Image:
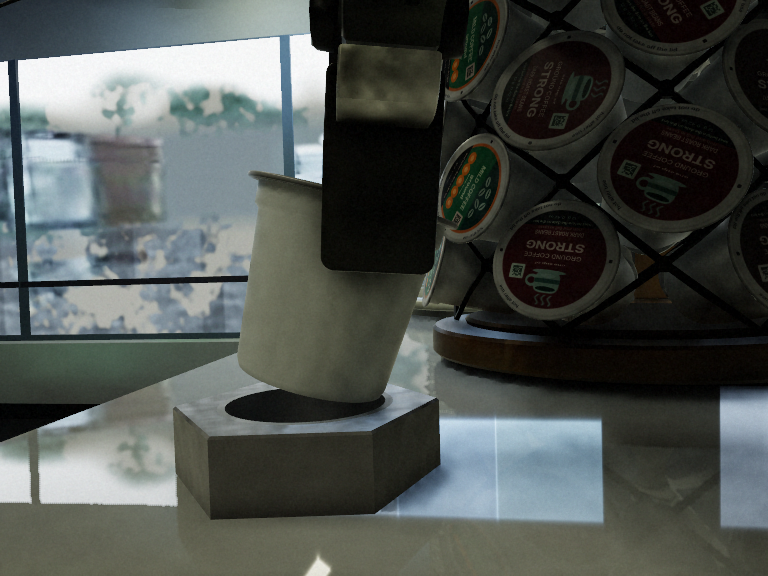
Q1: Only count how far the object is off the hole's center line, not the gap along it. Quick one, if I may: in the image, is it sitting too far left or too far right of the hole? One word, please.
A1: right
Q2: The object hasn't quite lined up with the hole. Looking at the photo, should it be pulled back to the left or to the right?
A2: It should be pulled back to the left.
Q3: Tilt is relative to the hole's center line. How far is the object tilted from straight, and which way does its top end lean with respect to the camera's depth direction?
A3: 5 degrees, top end toward the camera
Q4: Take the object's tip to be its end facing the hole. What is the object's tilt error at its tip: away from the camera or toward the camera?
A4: The tip is off by 5° away from the camera.
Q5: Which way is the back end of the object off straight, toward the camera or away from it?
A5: Toward the camera, by 5°.
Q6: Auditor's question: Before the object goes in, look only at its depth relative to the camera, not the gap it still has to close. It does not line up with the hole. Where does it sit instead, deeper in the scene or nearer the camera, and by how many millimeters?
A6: Nearer the camera, 4 mm
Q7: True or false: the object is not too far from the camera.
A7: True
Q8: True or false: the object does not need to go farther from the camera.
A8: False
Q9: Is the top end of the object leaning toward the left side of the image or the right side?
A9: Right side
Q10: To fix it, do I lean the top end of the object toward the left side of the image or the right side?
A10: Left side
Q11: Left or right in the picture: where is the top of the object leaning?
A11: Right
